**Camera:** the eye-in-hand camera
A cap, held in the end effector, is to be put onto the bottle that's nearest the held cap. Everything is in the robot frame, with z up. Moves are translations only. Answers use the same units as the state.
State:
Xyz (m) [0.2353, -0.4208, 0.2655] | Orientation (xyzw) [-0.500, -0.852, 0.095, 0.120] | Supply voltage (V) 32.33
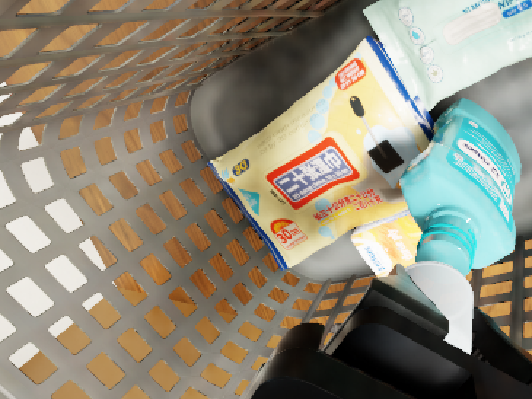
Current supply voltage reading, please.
32.33 V

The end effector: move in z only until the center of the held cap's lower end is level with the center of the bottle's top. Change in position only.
[0.0000, 0.0000, -0.0238]
